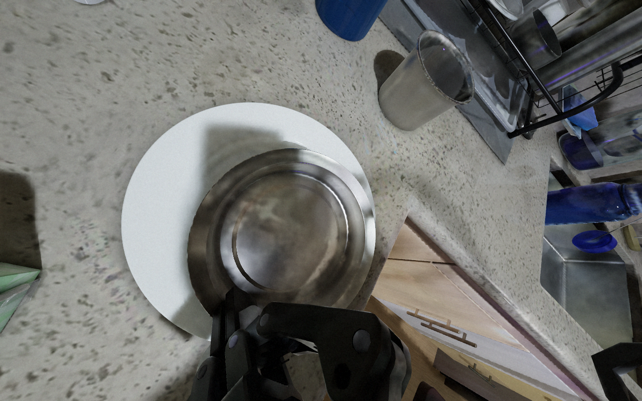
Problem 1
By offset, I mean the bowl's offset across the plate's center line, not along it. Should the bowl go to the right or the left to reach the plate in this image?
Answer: The left

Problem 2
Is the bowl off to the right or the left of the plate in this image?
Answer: The right

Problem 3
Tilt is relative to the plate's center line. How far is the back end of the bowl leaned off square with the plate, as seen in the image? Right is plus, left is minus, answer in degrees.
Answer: 4°

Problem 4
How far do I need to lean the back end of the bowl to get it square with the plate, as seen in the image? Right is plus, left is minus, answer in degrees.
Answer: -4°

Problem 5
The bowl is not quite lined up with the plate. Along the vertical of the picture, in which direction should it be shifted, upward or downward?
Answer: Upward

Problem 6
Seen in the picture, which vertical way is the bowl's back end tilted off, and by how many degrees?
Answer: Down, 11°
